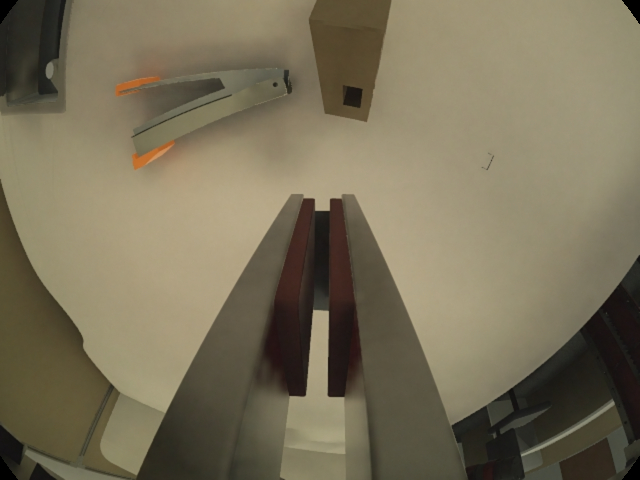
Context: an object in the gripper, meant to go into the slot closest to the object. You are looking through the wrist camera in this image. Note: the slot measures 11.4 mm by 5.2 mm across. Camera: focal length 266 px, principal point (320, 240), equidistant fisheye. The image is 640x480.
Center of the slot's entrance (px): (352, 97)
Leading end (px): (324, 211)
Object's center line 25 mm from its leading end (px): (323, 301)
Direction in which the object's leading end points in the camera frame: [0.01, -1.00, -0.06]
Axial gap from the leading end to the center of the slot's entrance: 32.7 mm
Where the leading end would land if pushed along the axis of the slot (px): (350, 104)

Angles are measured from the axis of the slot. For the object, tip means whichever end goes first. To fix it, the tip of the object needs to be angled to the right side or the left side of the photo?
It needs to be angled to the right side.

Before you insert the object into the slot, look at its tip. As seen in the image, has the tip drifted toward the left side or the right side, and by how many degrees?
The left side, 13 degrees

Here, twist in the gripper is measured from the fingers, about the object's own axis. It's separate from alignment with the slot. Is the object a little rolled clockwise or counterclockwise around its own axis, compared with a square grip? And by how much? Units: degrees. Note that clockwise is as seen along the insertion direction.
Counterclockwise, 7°

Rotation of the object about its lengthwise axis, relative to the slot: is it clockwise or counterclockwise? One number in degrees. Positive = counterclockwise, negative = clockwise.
+4

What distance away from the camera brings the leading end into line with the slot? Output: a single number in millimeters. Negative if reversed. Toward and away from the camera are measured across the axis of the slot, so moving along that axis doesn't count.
-4.7

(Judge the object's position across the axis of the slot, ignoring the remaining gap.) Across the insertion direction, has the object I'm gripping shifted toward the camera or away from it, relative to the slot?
It has shifted away from the camera.

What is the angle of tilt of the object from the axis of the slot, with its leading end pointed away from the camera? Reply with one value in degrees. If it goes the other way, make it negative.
-1
